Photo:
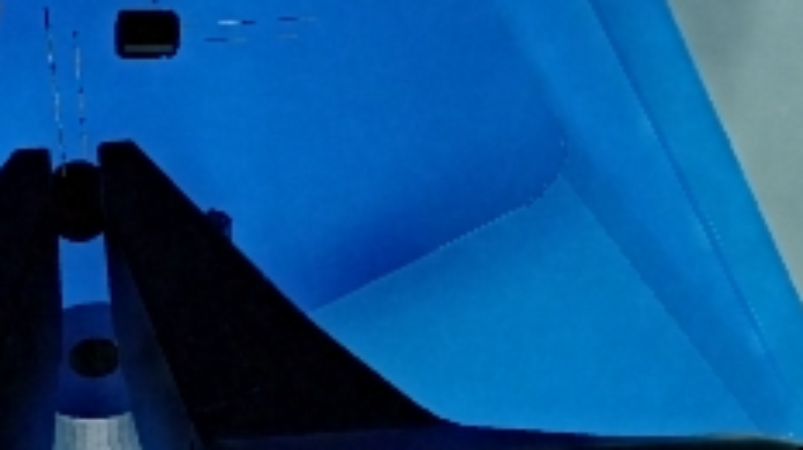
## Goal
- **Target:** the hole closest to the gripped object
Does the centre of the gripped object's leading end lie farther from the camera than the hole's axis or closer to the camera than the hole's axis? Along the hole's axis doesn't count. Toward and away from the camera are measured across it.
Closer

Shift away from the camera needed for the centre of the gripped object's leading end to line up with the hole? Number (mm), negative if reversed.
2

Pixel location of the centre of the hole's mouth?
(95, 357)

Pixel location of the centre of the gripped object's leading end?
(81, 227)

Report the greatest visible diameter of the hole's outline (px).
54 px

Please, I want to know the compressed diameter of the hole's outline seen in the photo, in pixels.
40 px

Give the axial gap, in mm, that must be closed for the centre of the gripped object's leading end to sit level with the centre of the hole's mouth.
25 mm

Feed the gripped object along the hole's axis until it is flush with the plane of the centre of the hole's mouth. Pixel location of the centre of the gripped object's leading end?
(97, 369)

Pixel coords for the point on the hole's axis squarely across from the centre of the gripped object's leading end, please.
(79, 216)
